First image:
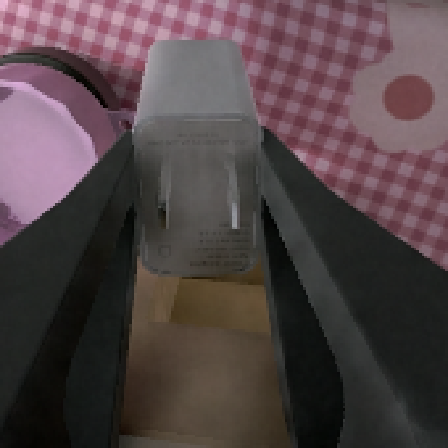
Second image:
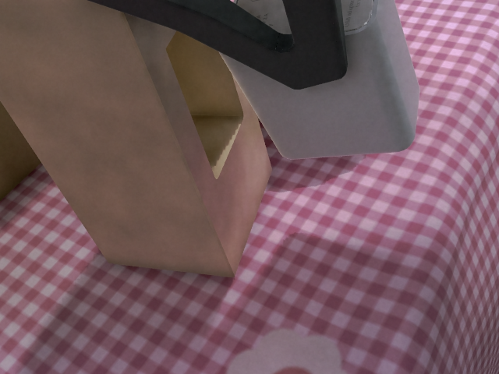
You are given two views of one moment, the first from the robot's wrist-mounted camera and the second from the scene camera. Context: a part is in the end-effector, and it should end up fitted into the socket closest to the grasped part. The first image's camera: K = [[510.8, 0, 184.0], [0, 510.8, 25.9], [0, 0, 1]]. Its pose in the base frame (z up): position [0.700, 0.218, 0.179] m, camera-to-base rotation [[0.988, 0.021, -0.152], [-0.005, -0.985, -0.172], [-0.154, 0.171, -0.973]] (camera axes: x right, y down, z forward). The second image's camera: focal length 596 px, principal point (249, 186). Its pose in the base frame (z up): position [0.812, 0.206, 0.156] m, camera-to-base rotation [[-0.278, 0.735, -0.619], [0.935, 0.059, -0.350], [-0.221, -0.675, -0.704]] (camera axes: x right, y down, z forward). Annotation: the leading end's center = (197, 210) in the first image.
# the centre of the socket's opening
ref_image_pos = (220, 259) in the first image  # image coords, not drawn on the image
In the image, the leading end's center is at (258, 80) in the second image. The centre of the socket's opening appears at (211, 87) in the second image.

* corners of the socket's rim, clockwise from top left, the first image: (179, 208), (275, 216), (280, 334), (144, 319)
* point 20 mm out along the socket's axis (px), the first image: (220, 188)
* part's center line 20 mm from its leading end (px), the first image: (196, 143)
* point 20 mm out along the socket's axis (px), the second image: (278, 87)
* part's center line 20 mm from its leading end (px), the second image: (325, 71)
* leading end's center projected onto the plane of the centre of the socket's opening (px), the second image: (219, 80)
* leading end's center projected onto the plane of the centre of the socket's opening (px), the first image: (197, 252)
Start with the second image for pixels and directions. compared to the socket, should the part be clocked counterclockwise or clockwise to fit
clockwise
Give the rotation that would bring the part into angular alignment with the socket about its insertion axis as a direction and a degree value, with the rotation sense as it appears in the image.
clockwise 8 deg
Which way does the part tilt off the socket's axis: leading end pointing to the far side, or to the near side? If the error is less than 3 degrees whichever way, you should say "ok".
far side
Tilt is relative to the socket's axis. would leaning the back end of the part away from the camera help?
yes
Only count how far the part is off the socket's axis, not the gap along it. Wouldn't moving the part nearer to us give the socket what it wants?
Yes
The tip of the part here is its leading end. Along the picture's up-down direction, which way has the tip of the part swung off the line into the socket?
Downward
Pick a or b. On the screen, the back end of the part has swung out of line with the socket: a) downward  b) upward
b
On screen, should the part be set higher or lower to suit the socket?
lower
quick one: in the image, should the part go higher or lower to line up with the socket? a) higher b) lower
b
